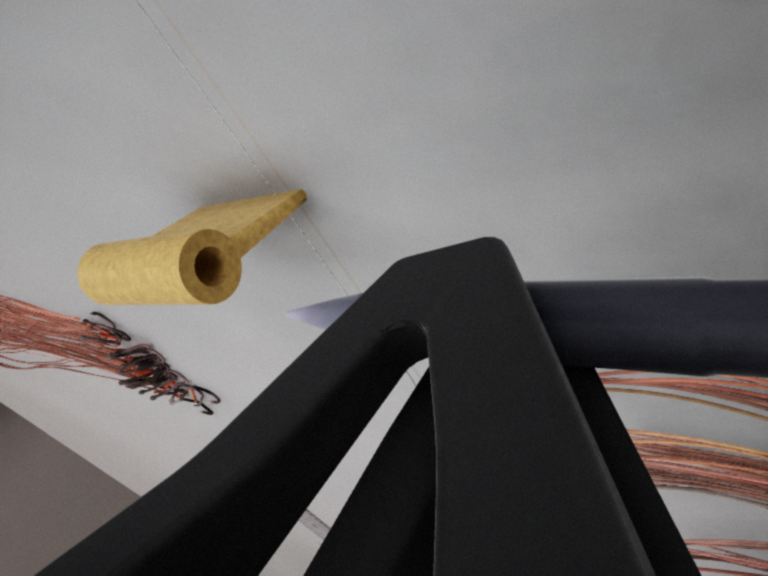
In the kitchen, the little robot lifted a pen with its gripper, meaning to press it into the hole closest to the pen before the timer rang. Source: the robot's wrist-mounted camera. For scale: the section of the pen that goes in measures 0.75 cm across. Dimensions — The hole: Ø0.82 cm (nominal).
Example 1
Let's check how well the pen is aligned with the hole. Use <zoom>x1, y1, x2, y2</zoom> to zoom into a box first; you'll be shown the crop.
<zoom>90, 110, 440, 460</zoom>
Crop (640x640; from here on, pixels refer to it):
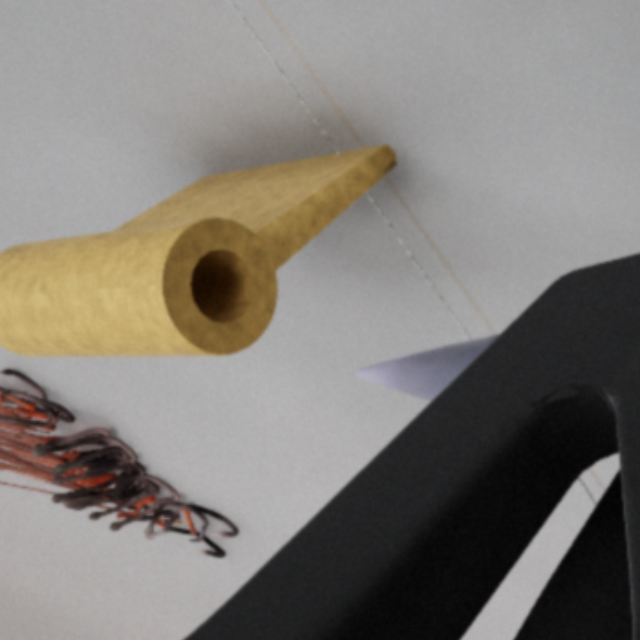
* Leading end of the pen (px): (359, 373)
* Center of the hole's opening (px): (222, 286)
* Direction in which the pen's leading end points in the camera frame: [-0.74, 0.01, 0.67]
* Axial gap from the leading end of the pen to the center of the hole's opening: 31.1 mm
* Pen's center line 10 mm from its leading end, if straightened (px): (444, 373)
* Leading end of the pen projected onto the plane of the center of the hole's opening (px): (155, 371)
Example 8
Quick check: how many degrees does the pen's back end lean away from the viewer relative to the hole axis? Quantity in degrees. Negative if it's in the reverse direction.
-5
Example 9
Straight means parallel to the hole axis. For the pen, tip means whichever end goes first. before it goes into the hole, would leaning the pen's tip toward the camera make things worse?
no
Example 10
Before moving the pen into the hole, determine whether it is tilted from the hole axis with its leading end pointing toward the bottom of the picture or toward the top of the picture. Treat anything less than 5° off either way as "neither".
neither
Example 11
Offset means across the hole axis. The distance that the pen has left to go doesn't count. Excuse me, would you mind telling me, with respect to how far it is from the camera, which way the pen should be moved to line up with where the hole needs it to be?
Farther from the camera
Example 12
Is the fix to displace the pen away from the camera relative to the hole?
Yes
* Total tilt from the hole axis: 5°
